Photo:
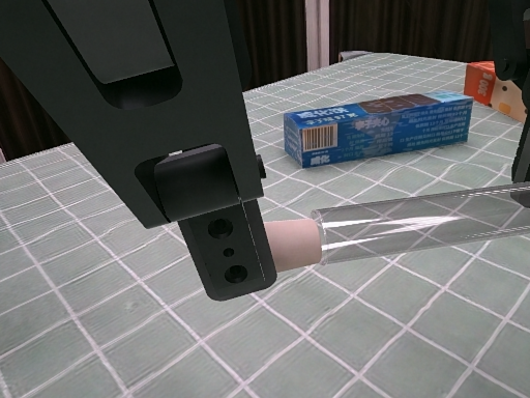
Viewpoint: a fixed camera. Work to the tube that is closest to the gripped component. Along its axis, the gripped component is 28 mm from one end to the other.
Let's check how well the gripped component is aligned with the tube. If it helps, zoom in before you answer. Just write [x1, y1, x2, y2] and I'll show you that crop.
[260, 180, 370, 290]
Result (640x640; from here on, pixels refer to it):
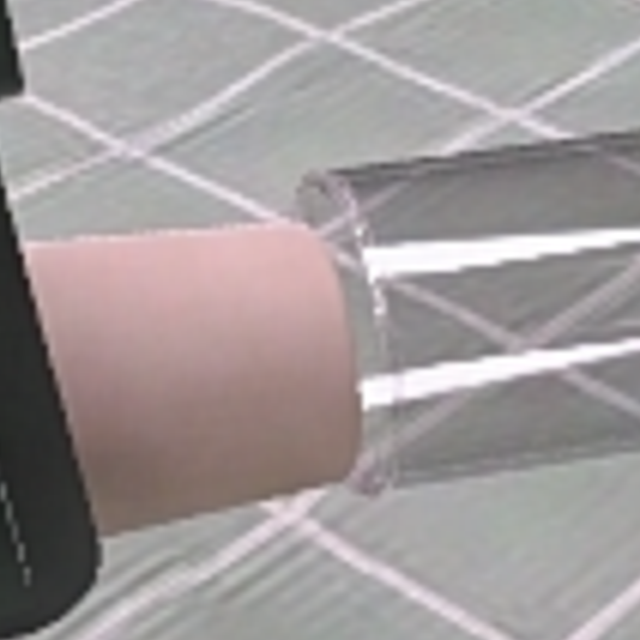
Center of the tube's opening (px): (332, 334)
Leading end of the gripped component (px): (327, 350)
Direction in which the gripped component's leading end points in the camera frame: [0.98, -0.14, 0.12]
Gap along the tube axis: 0.9 mm
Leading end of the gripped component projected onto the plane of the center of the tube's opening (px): (341, 348)
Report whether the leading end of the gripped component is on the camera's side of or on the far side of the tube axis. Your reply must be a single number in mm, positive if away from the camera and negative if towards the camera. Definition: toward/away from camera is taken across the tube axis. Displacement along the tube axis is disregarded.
-1.6
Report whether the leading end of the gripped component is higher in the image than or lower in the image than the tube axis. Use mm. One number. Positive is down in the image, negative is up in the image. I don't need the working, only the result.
+0.9
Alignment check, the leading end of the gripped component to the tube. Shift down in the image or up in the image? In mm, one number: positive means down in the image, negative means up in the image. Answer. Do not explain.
-0.9
